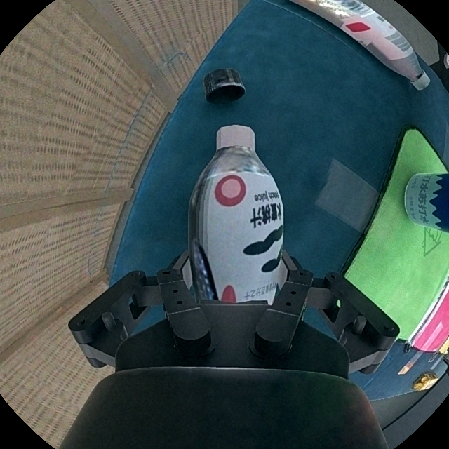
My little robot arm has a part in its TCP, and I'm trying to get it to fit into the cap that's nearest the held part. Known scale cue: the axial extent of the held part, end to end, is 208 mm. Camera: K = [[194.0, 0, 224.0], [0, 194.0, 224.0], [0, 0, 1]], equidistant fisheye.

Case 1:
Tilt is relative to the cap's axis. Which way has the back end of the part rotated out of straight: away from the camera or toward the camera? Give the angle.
Toward the camera, 7°
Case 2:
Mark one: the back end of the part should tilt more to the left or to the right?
right
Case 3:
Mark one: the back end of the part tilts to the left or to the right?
left
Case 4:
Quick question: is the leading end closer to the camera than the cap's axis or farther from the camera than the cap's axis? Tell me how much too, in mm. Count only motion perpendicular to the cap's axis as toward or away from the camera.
7.7 mm closer
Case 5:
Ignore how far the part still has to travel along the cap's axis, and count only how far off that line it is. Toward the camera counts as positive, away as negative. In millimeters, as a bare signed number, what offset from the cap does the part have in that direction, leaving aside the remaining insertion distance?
7.7
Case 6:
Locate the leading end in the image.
(235, 132)
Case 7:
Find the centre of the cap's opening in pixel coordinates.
(225, 95)
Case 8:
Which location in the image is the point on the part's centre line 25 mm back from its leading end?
(235, 163)
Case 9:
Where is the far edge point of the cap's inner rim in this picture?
(227, 102)
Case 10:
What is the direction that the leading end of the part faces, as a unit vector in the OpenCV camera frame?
[0.00, -1.00, -0.08]
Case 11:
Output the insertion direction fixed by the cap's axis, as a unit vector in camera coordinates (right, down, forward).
[-0.21, -0.96, -0.16]
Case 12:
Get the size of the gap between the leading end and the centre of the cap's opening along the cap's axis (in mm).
37.4
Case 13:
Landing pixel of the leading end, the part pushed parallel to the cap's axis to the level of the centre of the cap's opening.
(224, 91)
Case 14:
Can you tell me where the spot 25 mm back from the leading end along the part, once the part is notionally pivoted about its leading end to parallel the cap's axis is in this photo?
(242, 163)
